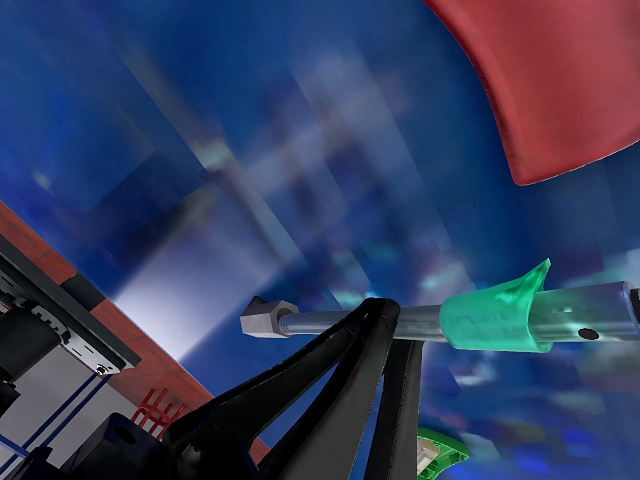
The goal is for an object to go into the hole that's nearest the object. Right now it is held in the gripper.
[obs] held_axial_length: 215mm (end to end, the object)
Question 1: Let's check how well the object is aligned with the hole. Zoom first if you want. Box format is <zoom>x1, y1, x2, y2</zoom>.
<zoom>230, 280, 330, 380</zoom>
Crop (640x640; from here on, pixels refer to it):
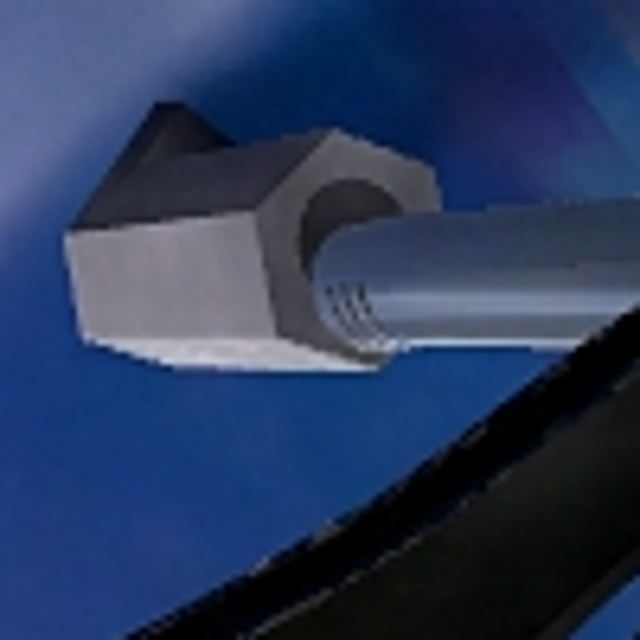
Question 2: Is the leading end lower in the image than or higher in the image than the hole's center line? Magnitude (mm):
Lower, 3.1 mm
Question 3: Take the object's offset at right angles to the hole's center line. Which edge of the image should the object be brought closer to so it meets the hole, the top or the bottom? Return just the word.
top
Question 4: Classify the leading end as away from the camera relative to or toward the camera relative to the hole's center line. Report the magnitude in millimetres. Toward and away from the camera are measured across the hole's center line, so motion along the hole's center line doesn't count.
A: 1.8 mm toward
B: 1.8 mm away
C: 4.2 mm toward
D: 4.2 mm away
C
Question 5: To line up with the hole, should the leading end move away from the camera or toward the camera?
Away
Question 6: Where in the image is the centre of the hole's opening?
[357, 248]
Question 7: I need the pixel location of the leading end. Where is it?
[358, 287]
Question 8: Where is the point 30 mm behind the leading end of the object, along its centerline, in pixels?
[563, 279]
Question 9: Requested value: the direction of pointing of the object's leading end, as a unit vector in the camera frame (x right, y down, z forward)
[-0.56, 0.24, 0.80]
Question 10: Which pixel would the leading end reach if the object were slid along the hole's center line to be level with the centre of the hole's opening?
[313, 289]
